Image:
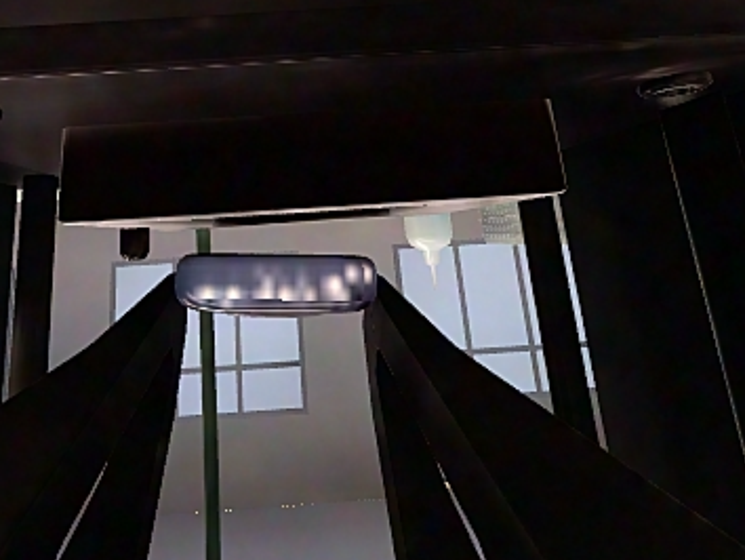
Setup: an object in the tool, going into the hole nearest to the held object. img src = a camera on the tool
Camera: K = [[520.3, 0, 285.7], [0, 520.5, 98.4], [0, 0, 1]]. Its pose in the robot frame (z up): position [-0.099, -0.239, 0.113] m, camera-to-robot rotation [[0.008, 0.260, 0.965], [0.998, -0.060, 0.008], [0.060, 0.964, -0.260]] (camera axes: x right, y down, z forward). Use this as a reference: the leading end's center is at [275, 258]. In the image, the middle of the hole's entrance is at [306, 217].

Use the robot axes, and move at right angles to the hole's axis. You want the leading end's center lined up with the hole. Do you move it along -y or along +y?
+y
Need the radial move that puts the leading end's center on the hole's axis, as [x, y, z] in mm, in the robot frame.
[-0.4, 7.6, 0.0]
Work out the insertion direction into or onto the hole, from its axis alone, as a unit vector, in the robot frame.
[0.00, 0.00, -1.00]
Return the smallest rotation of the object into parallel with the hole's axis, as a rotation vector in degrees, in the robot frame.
[-4, 4, 0]
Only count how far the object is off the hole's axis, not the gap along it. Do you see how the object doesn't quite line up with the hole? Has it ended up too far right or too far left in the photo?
It's ended up too far left.
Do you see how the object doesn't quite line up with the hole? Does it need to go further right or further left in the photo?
It needs to go further right.
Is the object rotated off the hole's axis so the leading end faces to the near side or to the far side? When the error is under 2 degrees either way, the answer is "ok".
far side
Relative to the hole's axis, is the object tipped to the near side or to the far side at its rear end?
near side
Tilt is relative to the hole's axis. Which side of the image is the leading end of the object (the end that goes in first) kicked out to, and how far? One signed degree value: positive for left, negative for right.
-4°
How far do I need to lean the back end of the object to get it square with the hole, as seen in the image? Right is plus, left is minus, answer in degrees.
4°
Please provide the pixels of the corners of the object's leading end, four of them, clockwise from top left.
[171, 252], [384, 255], [345, 262], [198, 260]
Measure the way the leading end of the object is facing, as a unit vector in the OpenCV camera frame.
[0.01, -0.95, 0.33]
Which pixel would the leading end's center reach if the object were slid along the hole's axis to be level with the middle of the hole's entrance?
[273, 219]
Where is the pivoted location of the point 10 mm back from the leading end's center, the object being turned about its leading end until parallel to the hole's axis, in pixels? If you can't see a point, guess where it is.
[277, 306]
